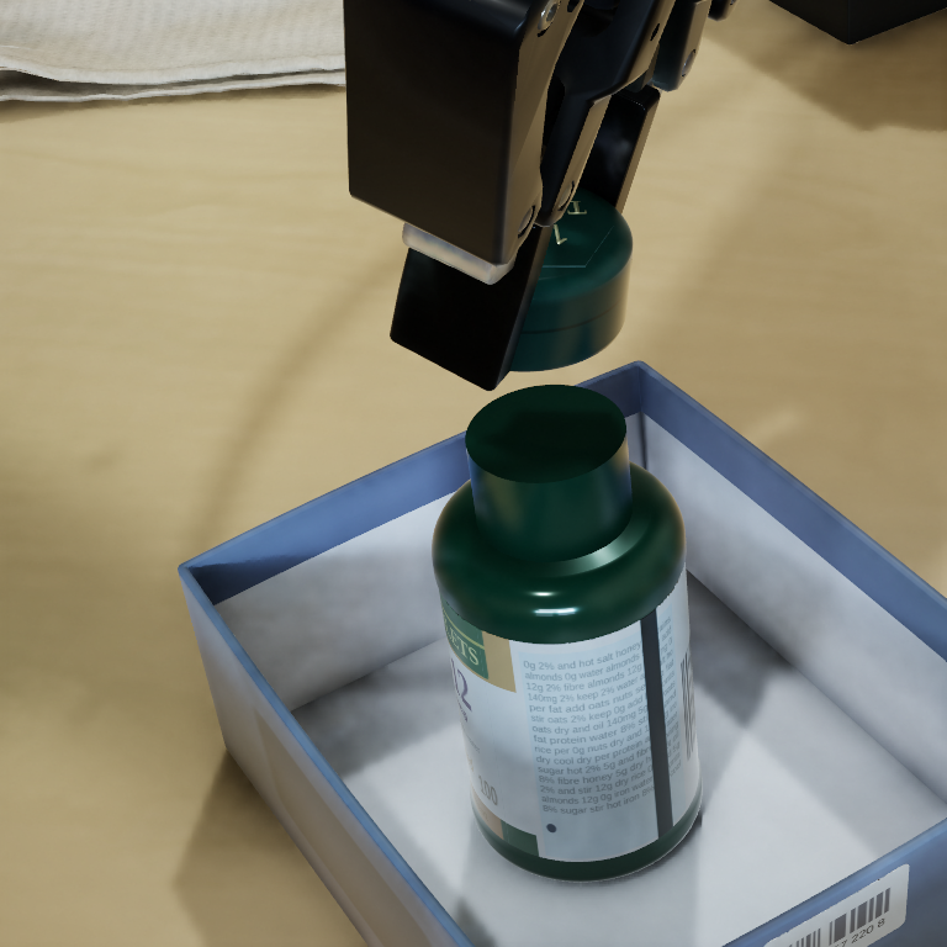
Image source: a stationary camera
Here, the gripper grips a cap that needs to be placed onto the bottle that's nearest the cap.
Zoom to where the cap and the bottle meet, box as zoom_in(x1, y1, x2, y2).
zoom_in(370, 260, 790, 680)
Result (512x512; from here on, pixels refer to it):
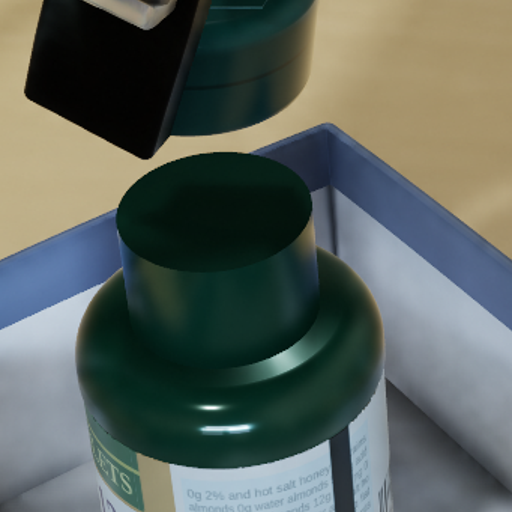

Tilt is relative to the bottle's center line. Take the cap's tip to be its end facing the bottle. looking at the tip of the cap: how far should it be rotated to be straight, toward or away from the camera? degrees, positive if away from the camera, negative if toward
-2°

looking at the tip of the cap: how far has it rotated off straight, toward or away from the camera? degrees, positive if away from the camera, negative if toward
+2°

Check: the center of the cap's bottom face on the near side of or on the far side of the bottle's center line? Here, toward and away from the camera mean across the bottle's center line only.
Far side

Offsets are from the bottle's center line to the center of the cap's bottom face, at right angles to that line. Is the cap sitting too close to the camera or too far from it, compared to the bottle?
Too far

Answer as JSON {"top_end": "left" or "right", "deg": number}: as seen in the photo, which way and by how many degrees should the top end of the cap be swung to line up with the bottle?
{"top_end": "left", "deg": 8}

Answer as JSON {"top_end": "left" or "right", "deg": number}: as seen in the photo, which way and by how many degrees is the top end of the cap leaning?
{"top_end": "right", "deg": 8}
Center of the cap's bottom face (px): (181, 61)
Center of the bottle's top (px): (213, 210)
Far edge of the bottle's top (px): (206, 152)
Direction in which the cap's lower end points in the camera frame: [-0.02, 0.77, 0.64]
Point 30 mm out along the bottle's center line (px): (195, 50)
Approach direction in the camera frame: [0.11, 0.78, 0.62]
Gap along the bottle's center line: 26.2 mm
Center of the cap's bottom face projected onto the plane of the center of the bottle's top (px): (198, 198)
